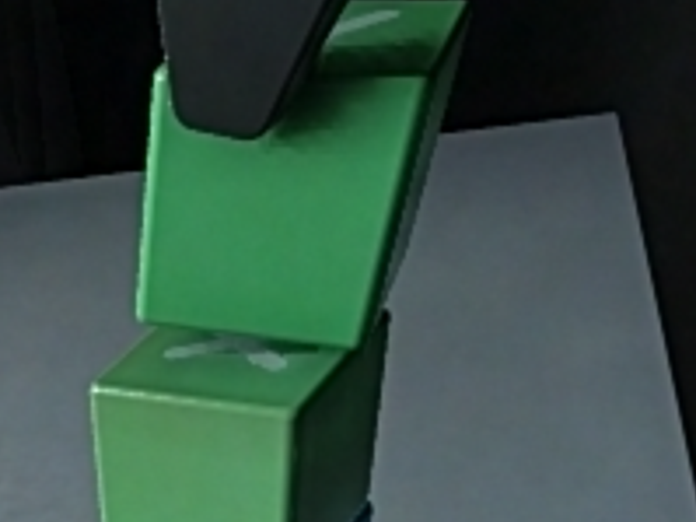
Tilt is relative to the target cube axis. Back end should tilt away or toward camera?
away
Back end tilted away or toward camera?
toward
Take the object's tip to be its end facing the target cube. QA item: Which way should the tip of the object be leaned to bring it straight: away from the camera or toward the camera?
The tip should be leaned 2° toward the camera.
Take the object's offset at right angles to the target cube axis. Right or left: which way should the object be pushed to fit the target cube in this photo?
It should be pushed to the left.
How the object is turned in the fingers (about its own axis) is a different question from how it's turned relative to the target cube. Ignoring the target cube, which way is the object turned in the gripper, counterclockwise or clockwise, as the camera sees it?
It's turned counterclockwise in the gripper.
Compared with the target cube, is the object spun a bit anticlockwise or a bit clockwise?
anticlockwise
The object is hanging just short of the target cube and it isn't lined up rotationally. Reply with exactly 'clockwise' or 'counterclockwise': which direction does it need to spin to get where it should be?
clockwise
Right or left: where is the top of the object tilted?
right
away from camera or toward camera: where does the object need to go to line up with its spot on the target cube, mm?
toward camera, 10.2 mm
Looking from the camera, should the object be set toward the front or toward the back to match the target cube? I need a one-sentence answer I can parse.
It should be set toward the front.
